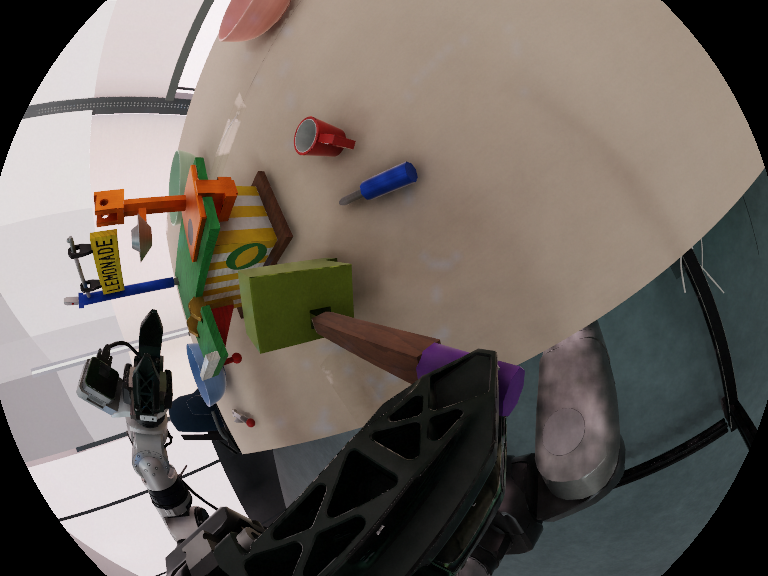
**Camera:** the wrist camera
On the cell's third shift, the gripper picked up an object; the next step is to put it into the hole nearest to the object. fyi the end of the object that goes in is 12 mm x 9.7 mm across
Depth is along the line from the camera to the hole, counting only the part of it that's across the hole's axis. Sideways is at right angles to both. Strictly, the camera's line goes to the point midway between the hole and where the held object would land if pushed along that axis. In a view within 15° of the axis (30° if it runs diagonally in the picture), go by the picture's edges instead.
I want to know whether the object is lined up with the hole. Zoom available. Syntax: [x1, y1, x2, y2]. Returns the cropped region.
[270, 250, 390, 370]
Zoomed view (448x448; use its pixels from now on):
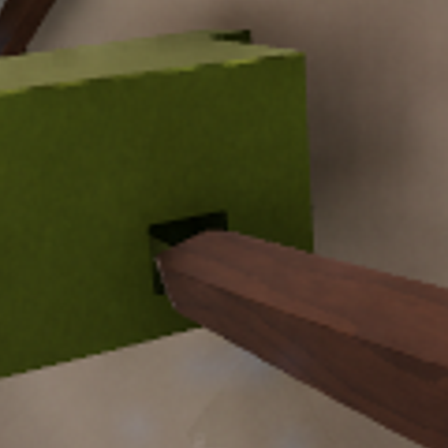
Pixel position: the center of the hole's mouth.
x=190, y=252
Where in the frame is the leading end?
x=186, y=263
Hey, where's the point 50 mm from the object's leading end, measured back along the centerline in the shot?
x=422, y=359
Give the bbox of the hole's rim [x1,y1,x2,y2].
[147, 209, 231, 296]
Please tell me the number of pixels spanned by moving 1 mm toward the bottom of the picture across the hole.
6.5
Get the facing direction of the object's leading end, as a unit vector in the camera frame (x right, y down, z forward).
[-0.66, -0.11, 0.74]
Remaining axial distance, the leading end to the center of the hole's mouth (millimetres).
10.1 mm
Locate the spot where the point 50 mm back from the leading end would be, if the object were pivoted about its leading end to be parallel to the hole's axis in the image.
x=405, y=380
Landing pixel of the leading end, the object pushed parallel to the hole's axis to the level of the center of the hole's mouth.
x=157, y=246
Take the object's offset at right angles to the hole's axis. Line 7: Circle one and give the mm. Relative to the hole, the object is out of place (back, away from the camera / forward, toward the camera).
Forward, toward the camera, 5.5 mm
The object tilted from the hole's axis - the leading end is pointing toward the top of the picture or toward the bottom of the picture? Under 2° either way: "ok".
down
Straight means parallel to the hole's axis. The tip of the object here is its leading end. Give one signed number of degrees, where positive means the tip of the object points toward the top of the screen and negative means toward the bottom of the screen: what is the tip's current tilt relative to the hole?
-3
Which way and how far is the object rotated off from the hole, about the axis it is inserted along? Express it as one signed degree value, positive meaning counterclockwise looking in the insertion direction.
+12°
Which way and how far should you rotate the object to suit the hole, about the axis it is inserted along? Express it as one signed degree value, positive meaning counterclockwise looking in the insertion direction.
-12°
